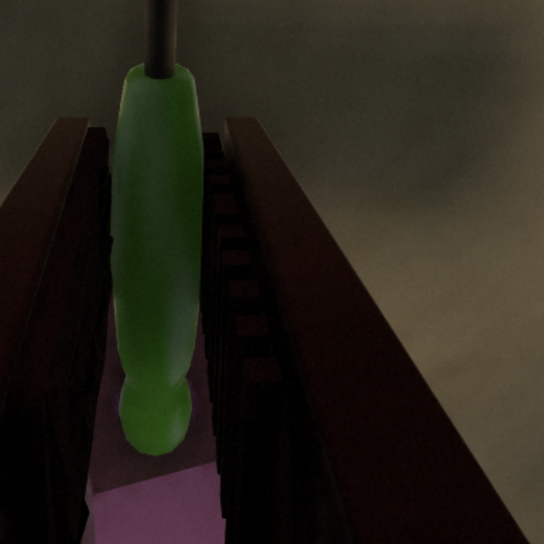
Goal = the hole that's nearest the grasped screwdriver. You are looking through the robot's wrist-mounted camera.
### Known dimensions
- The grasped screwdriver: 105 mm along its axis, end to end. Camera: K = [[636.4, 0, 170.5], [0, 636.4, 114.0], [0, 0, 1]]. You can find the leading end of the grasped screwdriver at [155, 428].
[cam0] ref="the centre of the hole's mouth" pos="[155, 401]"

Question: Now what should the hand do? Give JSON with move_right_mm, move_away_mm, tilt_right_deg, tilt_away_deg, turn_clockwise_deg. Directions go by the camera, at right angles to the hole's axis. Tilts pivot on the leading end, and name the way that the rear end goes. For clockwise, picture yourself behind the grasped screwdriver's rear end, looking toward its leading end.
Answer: {"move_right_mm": 0.0, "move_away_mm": 4.6, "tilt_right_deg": 1, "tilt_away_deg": 0, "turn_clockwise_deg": 0}
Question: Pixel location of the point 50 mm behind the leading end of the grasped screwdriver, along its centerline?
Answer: [159, 124]
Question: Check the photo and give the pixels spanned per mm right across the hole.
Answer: 6.7
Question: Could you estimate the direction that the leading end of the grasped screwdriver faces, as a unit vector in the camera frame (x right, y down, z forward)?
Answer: [-0.02, 0.88, 0.48]
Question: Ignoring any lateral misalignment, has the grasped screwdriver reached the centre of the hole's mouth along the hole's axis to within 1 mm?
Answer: Yes
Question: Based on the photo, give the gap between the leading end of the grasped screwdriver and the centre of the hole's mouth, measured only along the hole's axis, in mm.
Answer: 0.3 mm
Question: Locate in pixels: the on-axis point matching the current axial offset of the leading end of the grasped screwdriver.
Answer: [155, 400]
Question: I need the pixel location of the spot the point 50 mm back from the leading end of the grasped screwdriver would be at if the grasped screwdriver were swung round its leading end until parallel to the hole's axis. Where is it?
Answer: [166, 126]
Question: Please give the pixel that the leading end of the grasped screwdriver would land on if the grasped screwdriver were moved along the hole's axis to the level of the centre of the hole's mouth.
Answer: [155, 430]
